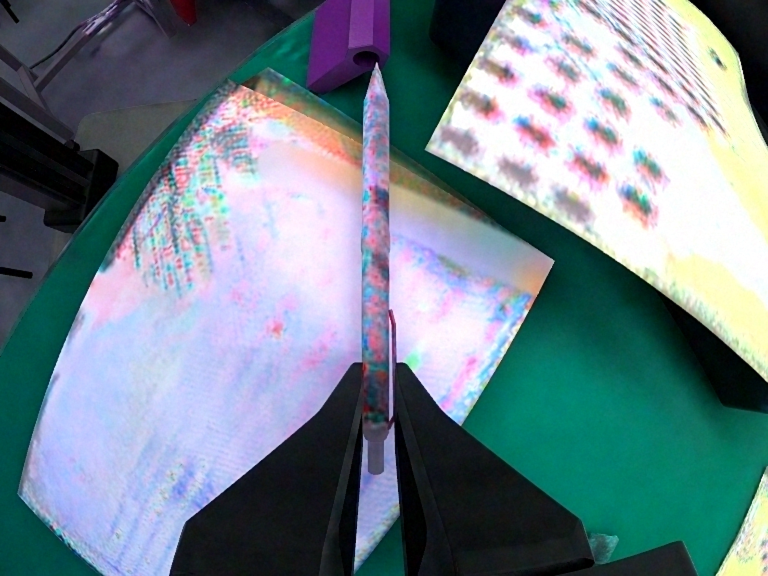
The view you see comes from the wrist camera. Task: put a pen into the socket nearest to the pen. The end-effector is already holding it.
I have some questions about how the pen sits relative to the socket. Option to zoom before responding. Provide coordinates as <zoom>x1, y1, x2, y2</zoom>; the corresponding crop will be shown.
<zoom>330, 50, 430, 150</zoom>
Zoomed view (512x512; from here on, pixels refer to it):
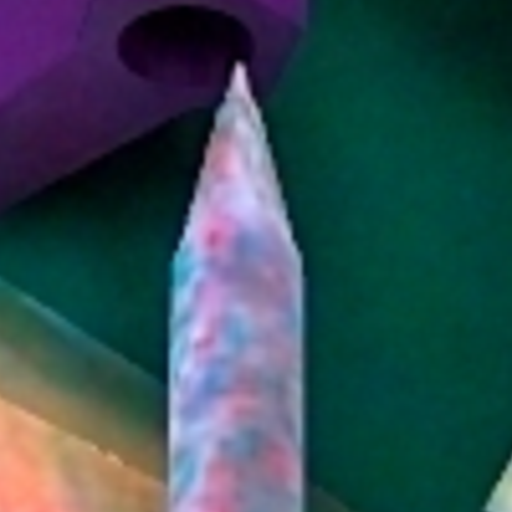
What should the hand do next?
Tilt the pen's rear end 4 degrees to the near side, pivoting on its leading end. Move the pen 3.6 mm left and 1.1 mm to the far side. Then push it straight in.
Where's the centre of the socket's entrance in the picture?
(186, 47)
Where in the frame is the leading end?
(239, 66)
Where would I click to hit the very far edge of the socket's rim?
(185, 87)
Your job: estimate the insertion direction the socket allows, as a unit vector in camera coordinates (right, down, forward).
[0.00, -0.99, 0.10]
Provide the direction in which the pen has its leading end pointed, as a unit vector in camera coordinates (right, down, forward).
[0.00, -1.00, 0.03]
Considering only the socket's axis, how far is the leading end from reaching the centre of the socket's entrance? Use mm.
2.6 mm
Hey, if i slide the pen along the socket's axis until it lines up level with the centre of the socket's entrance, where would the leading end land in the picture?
(239, 38)
